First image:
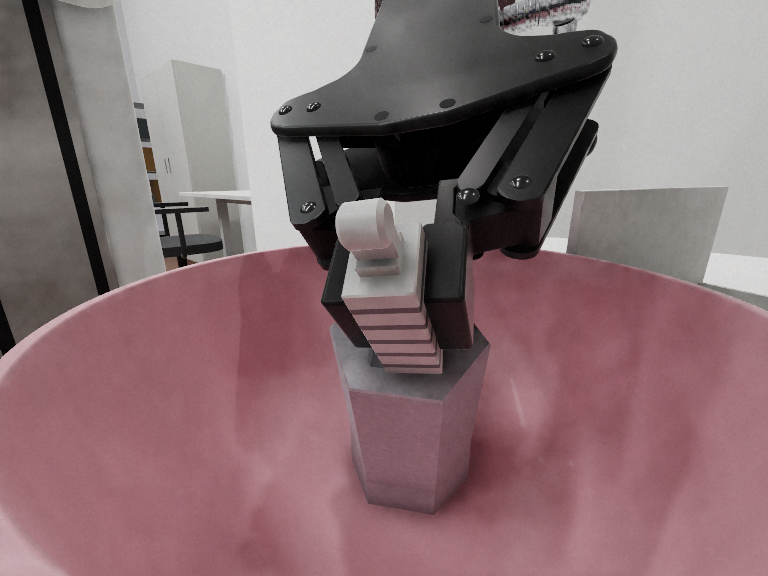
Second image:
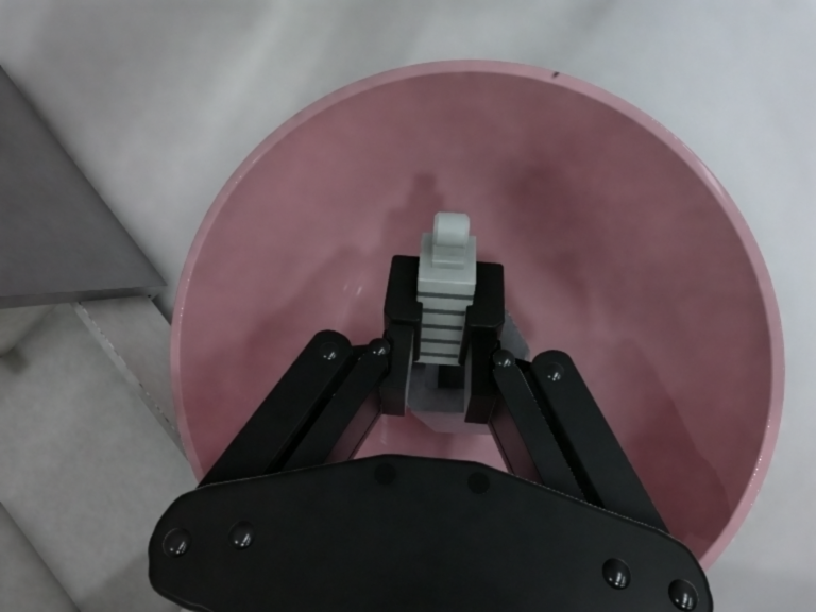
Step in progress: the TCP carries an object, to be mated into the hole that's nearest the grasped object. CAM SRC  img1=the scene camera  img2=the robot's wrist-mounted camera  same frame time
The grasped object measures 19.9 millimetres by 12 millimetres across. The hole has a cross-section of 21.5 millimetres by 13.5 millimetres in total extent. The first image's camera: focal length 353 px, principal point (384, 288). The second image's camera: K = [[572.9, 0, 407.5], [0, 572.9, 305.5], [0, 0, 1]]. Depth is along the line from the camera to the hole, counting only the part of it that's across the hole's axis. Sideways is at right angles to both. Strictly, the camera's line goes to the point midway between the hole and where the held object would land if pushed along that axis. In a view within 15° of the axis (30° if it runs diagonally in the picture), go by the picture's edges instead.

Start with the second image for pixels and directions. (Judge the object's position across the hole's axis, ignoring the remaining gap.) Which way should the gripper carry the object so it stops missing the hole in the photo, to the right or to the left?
It should carry it to the right.
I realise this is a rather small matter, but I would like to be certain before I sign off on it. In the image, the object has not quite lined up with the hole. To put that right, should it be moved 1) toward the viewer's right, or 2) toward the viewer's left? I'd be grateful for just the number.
1
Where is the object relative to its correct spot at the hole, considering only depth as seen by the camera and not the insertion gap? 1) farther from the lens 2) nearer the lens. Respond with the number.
1
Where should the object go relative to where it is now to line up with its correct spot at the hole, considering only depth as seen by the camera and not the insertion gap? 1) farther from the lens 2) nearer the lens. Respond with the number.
2
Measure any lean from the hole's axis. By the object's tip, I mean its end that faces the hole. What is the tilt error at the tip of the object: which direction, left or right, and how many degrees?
Left, 17°
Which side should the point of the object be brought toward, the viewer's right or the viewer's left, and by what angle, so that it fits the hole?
The viewer's right, 17°
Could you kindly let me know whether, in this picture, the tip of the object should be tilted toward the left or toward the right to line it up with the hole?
The tip should be tilted toward the right.
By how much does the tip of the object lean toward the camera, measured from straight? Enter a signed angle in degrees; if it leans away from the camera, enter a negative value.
14°
